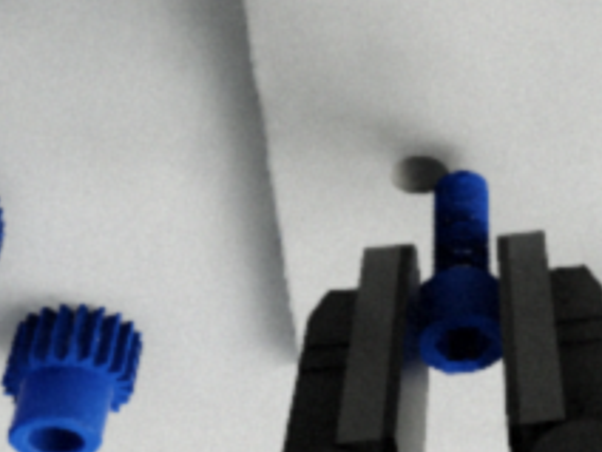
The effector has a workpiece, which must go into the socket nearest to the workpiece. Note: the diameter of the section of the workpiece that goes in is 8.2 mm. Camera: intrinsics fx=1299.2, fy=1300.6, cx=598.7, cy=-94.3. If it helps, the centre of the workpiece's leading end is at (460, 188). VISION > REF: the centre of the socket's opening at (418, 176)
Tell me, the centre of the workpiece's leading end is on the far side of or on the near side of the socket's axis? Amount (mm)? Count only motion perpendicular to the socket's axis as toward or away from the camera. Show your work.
Leading end at (460, 188), socket at (418, 176)
Gap along the axis ≈ 4.3 mm
Pushed straight in, it lands at (460, 166)
Its miss has a component of 9.1 px to the near side
Scale that way ≈ 4.16 px/mm
Offset = 9.1 / 4.16 = 2.2 mm
Final answer: near side, 2.2 mm
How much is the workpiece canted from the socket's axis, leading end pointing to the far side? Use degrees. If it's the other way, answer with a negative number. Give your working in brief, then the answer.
Leading end at (460, 188)
20 mm back along its center line: (462, 295)
If it were straight, that would be at (461, 303)
The difference has a component of 7.5 px to the near side
At about 4.16 px/mm, that's 7.5 / 4.16 = 1.8 mm
Its rear end leans asin(1.8 / 20) = 5° that way, so its leading end points to the far side
Final answer: +5
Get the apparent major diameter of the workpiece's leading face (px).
55 px
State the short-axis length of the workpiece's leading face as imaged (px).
38 px
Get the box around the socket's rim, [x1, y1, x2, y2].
[389, 157, 447, 194]
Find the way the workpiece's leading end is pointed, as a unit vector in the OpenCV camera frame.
[-0.10, -0.56, 0.82]
